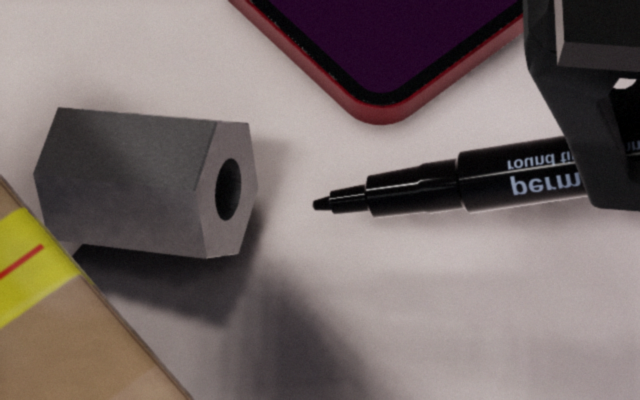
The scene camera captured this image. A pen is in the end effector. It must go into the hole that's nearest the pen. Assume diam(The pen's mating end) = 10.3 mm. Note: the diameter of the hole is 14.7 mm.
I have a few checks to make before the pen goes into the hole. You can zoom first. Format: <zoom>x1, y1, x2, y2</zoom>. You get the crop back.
<zoom>140, 50, 430, 340</zoom>
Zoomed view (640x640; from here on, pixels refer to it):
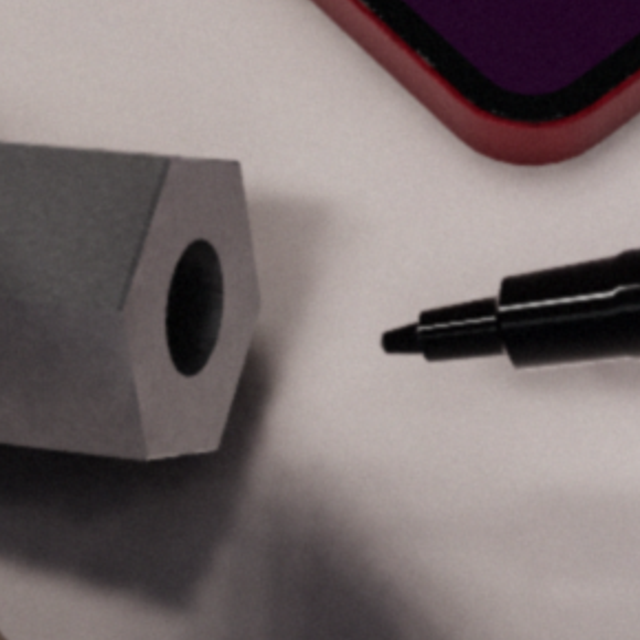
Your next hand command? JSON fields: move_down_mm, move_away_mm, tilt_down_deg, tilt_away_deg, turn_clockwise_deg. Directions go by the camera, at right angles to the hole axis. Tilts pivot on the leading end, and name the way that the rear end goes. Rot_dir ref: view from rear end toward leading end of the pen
{"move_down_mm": -1.8, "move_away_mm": -3.1, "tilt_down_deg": 14, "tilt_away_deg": -4, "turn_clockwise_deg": 0}
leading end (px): [376, 344]
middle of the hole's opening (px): [195, 308]
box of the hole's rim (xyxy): [165, 239, 223, 376]
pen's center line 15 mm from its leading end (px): [513, 323]
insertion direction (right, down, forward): [-0.93, -0.10, 0.35]
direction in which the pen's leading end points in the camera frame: [-0.95, 0.15, 0.28]
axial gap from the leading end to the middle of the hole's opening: 20 mm
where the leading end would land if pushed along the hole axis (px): [204, 326]
